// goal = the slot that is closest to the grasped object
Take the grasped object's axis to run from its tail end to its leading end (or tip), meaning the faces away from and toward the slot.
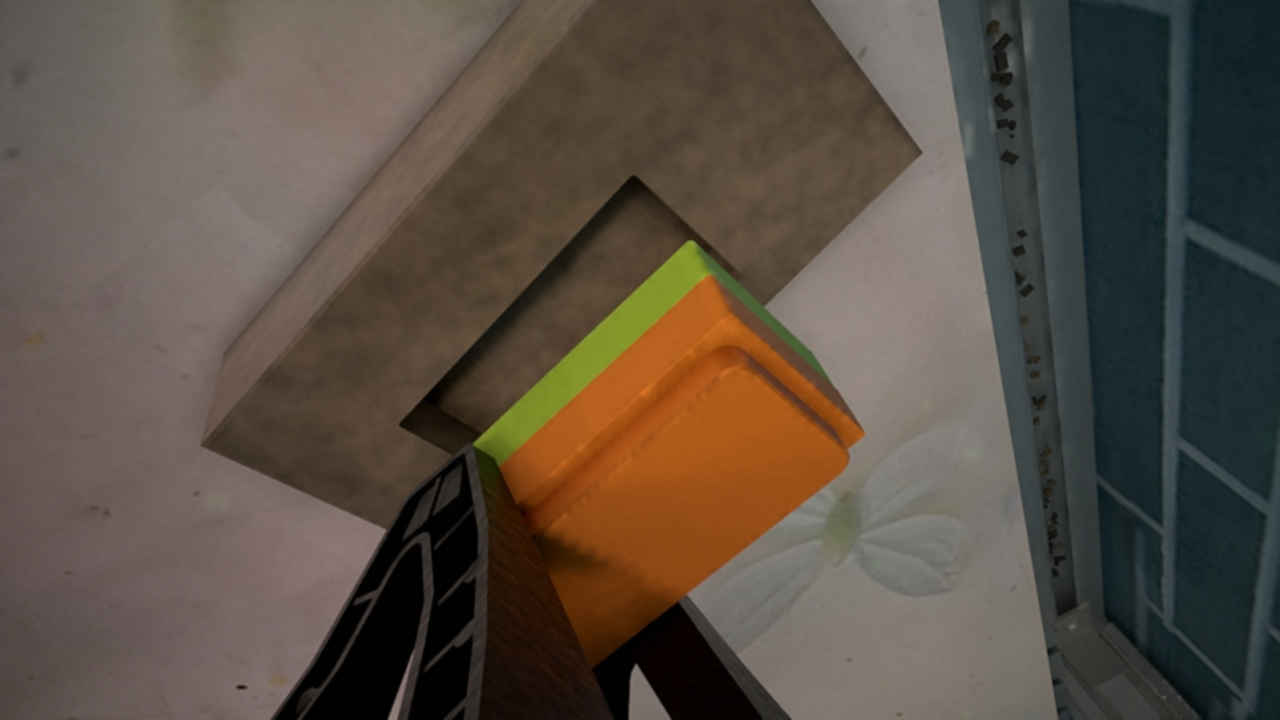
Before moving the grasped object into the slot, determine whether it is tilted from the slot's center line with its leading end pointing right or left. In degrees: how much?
5° right
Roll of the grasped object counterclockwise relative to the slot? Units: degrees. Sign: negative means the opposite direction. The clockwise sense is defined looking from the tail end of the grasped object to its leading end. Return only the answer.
0
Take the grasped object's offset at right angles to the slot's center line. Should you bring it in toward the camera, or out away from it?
Out away from it
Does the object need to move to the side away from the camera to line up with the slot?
Yes
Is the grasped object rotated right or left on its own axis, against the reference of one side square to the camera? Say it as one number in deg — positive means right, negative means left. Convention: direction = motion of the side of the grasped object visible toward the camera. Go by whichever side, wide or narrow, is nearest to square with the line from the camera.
-33
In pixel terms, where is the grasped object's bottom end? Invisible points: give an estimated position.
(607, 432)
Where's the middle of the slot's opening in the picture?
(572, 349)
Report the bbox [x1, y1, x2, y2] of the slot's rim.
[397, 173, 743, 493]
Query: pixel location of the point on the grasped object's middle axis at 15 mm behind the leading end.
(624, 498)
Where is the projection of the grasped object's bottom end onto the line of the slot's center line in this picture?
(611, 444)
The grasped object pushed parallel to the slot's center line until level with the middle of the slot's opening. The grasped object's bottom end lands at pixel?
(569, 339)
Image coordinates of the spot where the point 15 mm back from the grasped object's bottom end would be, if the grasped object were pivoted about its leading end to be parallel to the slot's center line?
(633, 495)
